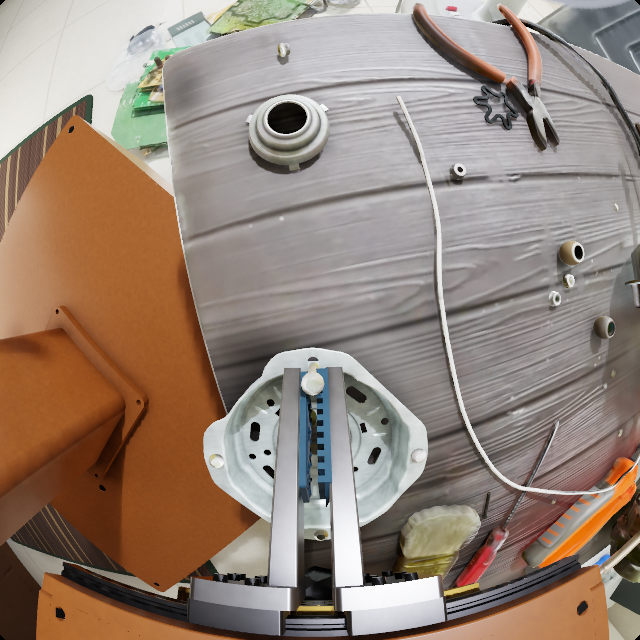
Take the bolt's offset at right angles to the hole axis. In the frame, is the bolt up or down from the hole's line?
It's down from the line in the frame.
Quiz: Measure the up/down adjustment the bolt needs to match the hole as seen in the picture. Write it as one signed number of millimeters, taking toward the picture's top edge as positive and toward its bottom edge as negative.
+1.6 mm
